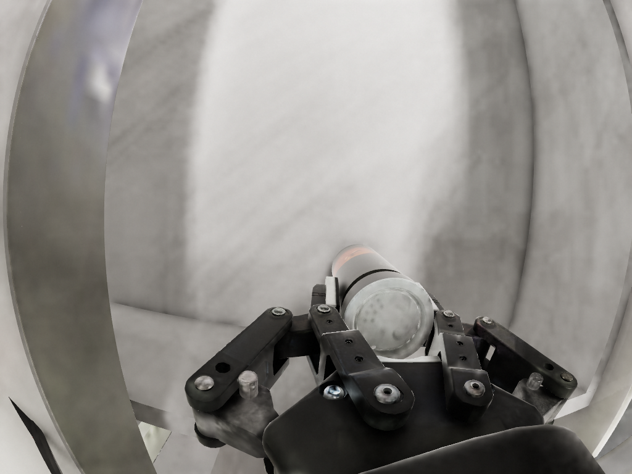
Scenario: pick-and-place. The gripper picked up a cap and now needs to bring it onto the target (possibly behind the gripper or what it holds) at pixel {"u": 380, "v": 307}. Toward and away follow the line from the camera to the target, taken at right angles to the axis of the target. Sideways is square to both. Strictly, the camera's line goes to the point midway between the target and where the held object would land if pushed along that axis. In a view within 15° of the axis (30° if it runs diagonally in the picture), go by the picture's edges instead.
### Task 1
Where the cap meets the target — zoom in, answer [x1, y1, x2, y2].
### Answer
[300, 230, 450, 380]
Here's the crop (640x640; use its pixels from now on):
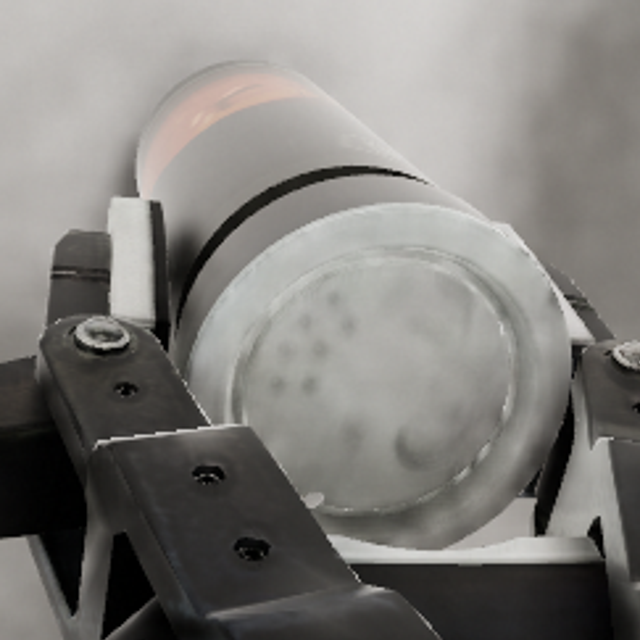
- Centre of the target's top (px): (343, 329)
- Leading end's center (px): (358, 353)
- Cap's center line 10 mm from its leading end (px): (378, 389)
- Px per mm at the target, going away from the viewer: 7.5
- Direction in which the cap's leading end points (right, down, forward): [0.02, -0.12, 0.99]
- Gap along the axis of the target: 11.8 mm
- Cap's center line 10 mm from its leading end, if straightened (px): (379, 390)

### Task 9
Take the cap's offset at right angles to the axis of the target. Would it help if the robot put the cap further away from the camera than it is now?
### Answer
Yes

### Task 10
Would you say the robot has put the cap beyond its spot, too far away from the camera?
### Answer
No
